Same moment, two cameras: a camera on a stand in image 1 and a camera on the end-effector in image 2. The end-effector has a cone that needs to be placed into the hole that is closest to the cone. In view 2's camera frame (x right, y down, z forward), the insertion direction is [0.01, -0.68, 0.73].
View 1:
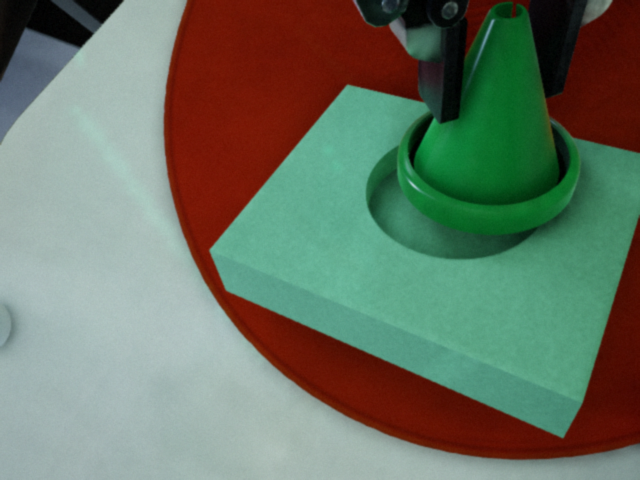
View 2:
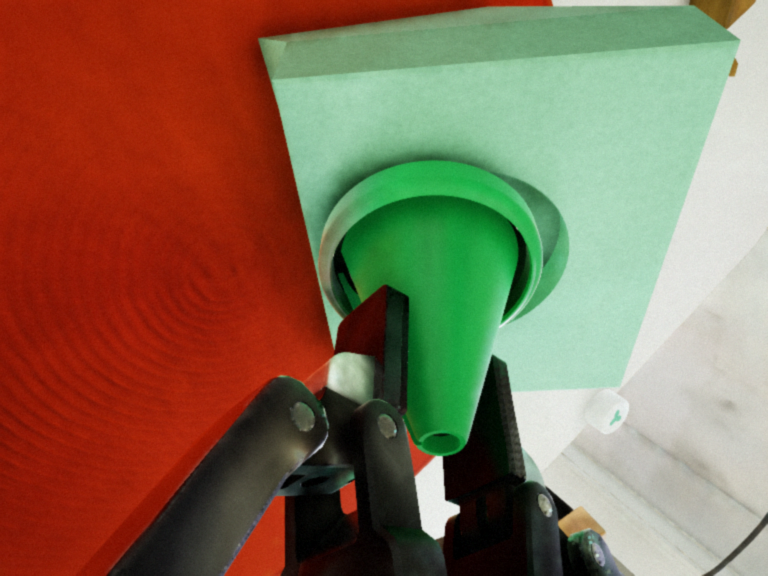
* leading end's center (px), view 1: x=483, y=170
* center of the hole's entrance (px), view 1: x=454, y=189
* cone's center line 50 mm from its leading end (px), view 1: x=500, y=63
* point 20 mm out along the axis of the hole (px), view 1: x=457, y=152
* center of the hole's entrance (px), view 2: x=459, y=264
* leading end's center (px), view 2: x=428, y=255
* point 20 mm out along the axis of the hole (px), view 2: x=465, y=305
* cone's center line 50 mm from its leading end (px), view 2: x=436, y=378
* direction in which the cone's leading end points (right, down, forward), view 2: [0.02, -0.68, 0.73]
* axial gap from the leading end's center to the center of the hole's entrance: 4.3 mm
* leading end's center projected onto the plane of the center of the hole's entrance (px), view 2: x=427, y=247
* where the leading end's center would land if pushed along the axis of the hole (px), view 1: x=482, y=178
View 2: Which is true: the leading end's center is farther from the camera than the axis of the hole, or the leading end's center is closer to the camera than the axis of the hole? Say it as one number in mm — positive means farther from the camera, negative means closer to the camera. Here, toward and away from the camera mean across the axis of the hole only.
-8.9
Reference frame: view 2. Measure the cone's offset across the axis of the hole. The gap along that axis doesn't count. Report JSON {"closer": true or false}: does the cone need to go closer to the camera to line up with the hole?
{"closer": false}
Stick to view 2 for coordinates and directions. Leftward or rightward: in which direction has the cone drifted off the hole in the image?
Leftward
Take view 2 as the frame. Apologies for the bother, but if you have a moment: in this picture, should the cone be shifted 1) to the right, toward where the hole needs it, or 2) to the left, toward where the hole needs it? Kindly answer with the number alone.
1
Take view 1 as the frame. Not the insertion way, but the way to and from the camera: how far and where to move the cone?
8.0 mm closer to the camera
